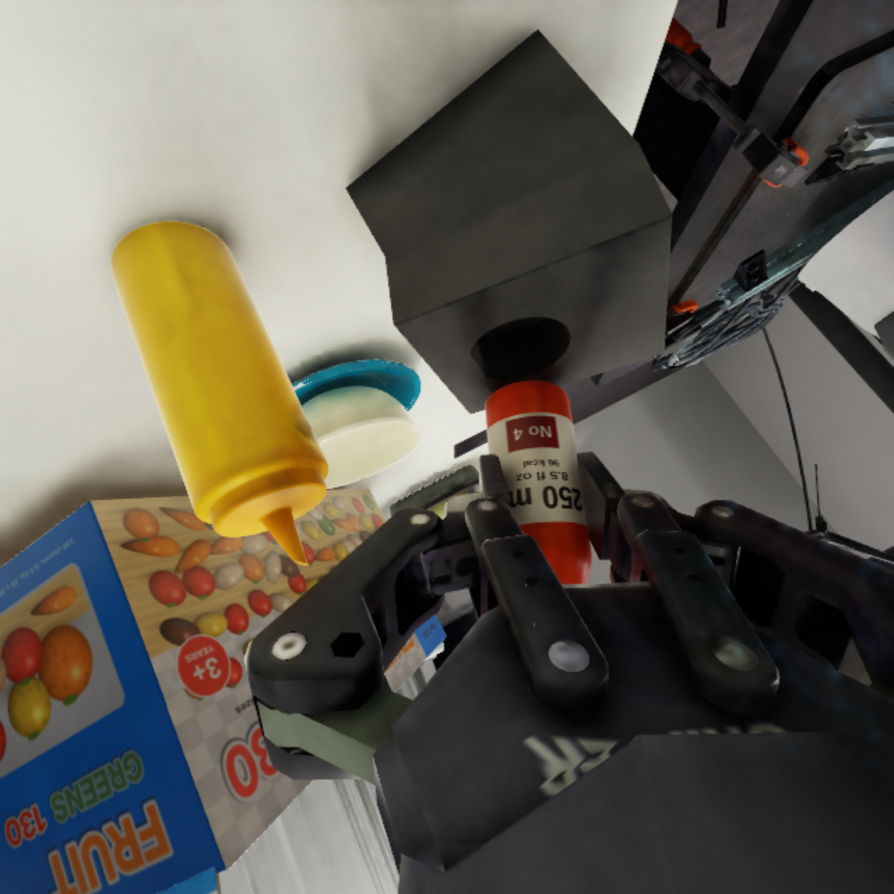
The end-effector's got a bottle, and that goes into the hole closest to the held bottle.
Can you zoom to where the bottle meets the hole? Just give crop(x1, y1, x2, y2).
crop(310, 270, 710, 670)
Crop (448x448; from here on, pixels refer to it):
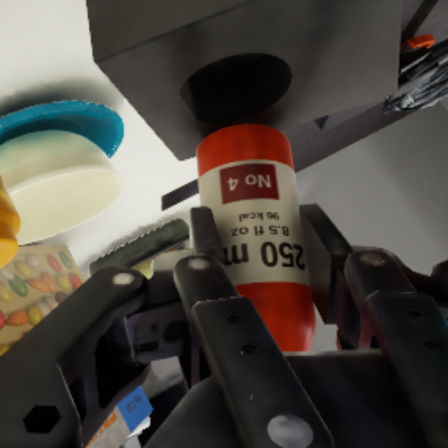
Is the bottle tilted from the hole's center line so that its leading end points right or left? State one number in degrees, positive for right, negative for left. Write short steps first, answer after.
Leading end at (240, 144)
50 mm back along its center line: (257, 284)
If it were straight, that would be at (274, 282)
The difference has a component of 16.7 px left
At about 3.26 px/mm, that's 16.7 / 3.26 = 5.1 mm
Its back end leans asin(5.1 / 50) = 6° that way, so its leading end points right
Answer: 6
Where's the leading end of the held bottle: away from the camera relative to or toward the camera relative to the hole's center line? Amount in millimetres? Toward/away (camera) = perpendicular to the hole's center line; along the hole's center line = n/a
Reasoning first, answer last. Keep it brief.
Leading end at (240, 144), hole at (234, 91)
Gap along the axis ≈ 6.2 mm
Pushed straight in, it lands at (237, 129)
Its miss has a component of 37.2 px away from the camera
Scale that way ≈ 1.55 px/mm
Offset = 37.2 / 1.55 = 24.0 mm
Answer: Away, 24.0 mm
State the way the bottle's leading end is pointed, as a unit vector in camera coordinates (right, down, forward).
[-0.04, -0.92, 0.40]
